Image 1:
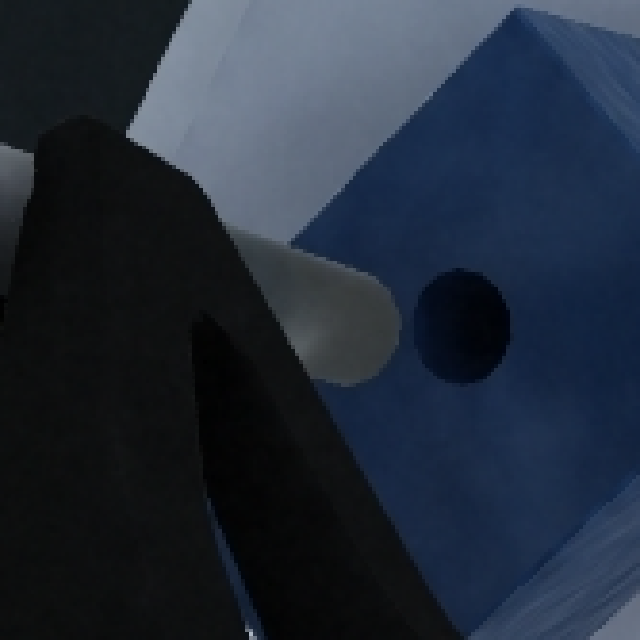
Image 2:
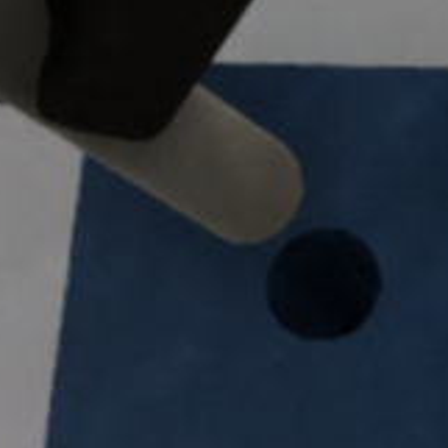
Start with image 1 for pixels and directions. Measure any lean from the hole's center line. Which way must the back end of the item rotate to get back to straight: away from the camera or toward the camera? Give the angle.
Away from the camera, 2°
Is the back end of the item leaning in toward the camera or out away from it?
toward
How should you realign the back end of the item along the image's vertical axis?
Tilt it down
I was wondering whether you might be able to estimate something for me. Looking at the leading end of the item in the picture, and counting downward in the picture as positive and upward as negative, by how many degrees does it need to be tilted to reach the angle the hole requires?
-8°
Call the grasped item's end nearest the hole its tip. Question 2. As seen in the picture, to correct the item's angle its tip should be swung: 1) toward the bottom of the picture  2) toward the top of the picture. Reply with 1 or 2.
2
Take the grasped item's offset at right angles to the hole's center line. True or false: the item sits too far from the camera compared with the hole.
False
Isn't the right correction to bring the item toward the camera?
No
